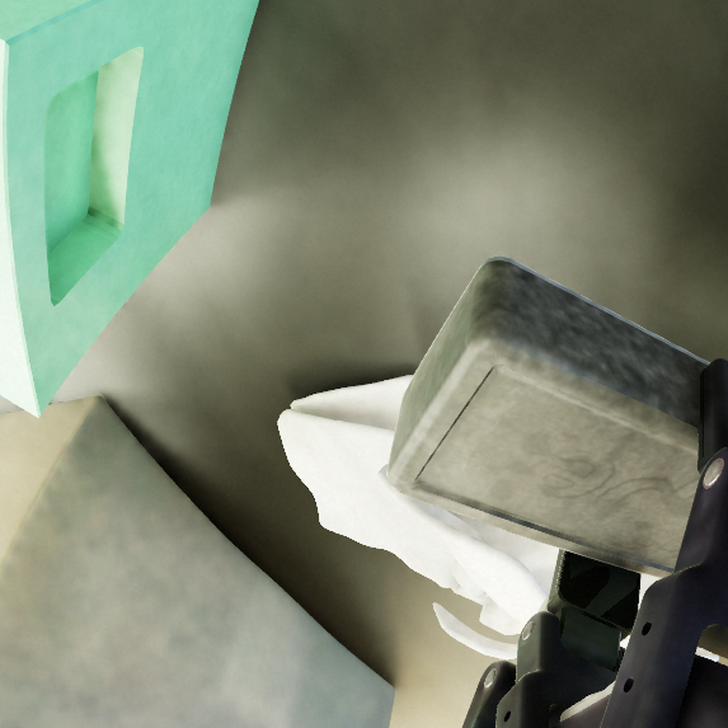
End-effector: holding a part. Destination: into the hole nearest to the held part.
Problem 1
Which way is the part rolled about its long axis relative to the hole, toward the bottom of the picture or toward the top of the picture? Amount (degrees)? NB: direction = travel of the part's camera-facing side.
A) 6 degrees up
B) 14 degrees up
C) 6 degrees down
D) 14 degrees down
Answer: A
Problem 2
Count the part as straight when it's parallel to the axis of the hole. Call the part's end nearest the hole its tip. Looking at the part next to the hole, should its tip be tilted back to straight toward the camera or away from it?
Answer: Its tip should be tilted back away from the camera.
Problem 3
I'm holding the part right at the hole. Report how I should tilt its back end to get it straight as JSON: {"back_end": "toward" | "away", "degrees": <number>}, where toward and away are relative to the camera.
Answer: {"back_end": "toward", "degrees": 5}
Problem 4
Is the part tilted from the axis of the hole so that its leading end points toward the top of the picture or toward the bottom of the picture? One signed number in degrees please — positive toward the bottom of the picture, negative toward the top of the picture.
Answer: -1
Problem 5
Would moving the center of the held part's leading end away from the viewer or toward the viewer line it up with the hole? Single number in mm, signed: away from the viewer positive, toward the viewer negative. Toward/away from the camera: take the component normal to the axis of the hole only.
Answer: -2
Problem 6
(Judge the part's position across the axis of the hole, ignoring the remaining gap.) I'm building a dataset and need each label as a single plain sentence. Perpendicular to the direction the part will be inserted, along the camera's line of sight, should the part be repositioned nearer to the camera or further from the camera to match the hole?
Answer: It should be repositioned nearer to the camera.
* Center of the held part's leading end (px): (429, 367)
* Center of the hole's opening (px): (89, 179)
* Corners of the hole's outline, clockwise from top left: (45, 100), (145, 41), (123, 233), (51, 311)
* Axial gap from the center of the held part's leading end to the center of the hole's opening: 88 mm
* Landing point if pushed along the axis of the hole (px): (82, 204)
